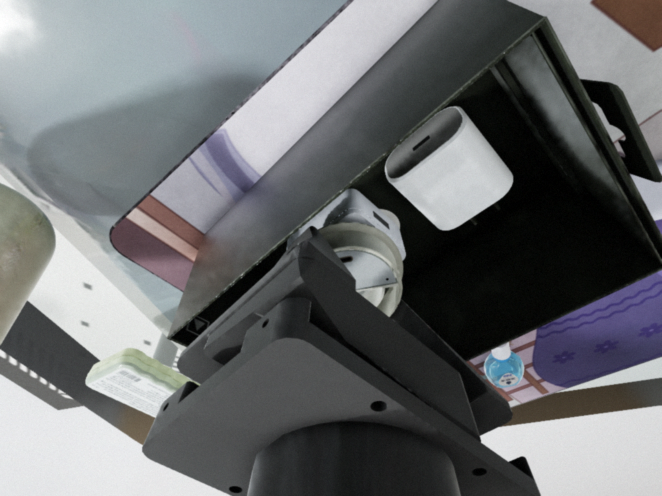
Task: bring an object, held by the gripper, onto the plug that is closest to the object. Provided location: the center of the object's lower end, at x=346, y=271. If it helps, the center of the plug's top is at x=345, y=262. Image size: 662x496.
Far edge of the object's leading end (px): x=350, y=315
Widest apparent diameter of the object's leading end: 112 px
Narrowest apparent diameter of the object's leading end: 94 px
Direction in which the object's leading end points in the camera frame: [-0.03, -0.48, 0.88]
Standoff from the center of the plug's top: 10.0 mm
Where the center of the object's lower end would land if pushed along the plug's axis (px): x=345, y=258
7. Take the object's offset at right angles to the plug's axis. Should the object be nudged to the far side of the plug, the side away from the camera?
Yes
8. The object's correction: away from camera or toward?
Away from the camera.
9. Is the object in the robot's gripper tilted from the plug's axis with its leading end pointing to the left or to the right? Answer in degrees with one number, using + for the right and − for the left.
-1
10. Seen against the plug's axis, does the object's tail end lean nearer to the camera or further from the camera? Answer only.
Nearer
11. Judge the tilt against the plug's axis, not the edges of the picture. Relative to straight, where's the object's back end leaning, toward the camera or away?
It's leaning toward the camera.
